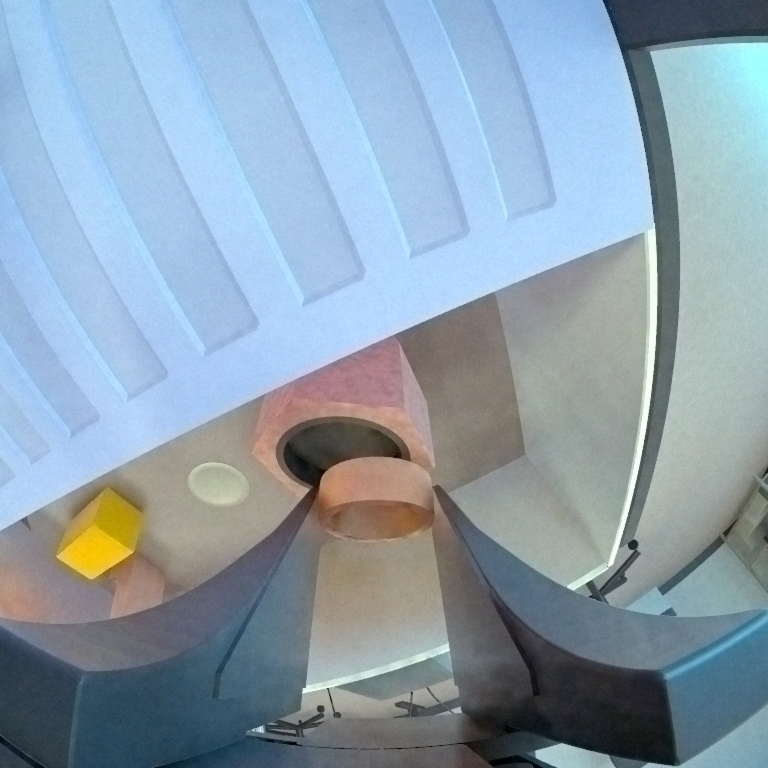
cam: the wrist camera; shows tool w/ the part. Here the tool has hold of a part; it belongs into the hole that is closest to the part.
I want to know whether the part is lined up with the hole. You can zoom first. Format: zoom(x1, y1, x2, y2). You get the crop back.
zoom(260, 330, 550, 620)
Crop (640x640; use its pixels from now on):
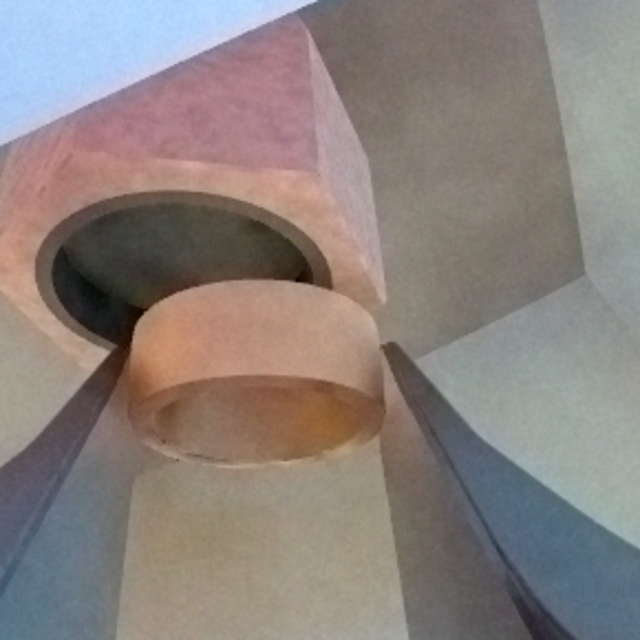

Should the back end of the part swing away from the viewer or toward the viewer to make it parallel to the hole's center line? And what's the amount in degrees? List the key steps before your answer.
Leading end at [255, 341]
10 mm back along its center line: [256, 395]
If it were straight, that would be at [256, 393]
The difference has a component of 2.4 px away from the viewer
At about 2.94 px/mm, that's 2.4 / 2.94 = 0.8 mm
Its back end leans asin(0.8 / 10) = 5° that way, so its leading end points toward the viewer
Answer: Toward, 5°

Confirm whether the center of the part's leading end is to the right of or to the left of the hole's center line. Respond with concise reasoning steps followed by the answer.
Leading end at [255, 341], hole at [182, 291]
Gap along the axis ≈ 2.7 mm
Pushed straight in, it lands at [255, 327]
Its miss has a component of 74.1 px to the right
Scale that way ≈ 6.11 px/mm
Offset = 74.1 / 6.11 = 12.1 mm
Answer: Right

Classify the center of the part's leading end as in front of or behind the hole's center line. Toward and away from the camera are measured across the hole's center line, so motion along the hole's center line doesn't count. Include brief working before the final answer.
Leading end at [255, 341], hole at [182, 291]
Gap along the axis ≈ 2.7 mm
Pushed straight in, it lands at [255, 327]
Its miss has a component of 34.4 px away from the viewer
Scale that way ≈ 3.42 px/mm
Offset = 34.4 / 3.42 = 10.1 mm
Answer: Behind

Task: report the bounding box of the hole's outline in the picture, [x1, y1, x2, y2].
[52, 204, 314, 358]

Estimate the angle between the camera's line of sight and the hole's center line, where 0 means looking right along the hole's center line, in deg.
54°

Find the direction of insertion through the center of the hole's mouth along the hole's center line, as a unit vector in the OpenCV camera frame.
[-0.02, -0.67, 0.74]

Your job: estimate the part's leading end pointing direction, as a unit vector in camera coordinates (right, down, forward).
[-0.02, -0.73, 0.68]

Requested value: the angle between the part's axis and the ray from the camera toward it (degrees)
63°
